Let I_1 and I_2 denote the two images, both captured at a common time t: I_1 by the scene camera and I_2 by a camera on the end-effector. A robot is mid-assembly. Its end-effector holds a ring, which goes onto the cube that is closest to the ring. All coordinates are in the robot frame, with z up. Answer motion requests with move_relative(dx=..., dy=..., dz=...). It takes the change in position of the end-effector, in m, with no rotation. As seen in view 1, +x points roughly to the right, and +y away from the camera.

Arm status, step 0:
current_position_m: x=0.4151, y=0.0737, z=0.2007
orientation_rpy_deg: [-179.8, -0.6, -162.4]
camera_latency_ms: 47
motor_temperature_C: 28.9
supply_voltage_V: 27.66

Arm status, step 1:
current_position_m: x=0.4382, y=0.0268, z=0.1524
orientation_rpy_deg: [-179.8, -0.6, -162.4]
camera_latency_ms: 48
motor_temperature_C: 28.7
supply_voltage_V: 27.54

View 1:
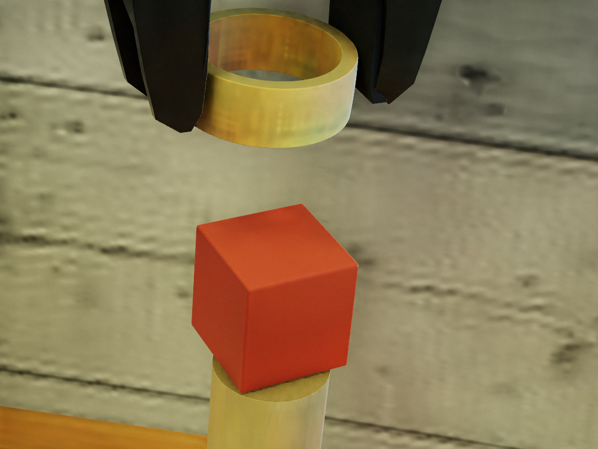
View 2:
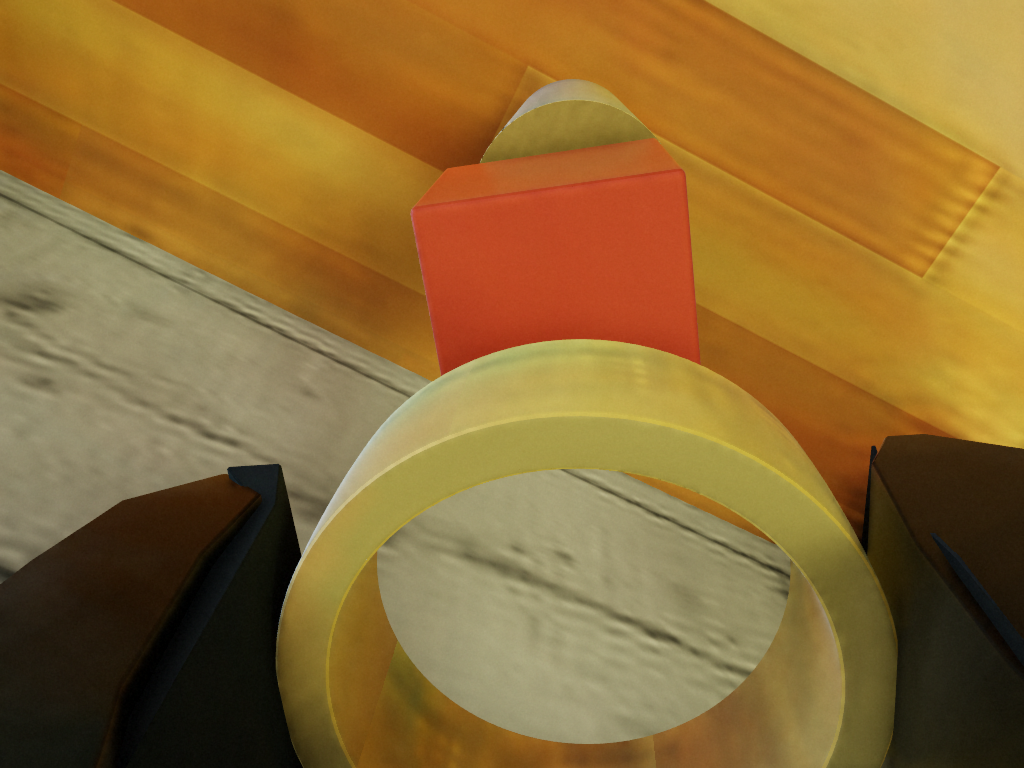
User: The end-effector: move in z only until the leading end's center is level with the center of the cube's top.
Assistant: move_relative(dx=0.0000, dy=0.0000, dz=-0.0313)
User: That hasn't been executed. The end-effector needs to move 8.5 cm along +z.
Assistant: move_relative(dx=0.0000, dy=0.0000, dz=0.0850)
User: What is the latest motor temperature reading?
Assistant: 28.7 C
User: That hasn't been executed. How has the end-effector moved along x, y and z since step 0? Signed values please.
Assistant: x=0.0231, y=-0.0469, z=-0.0483
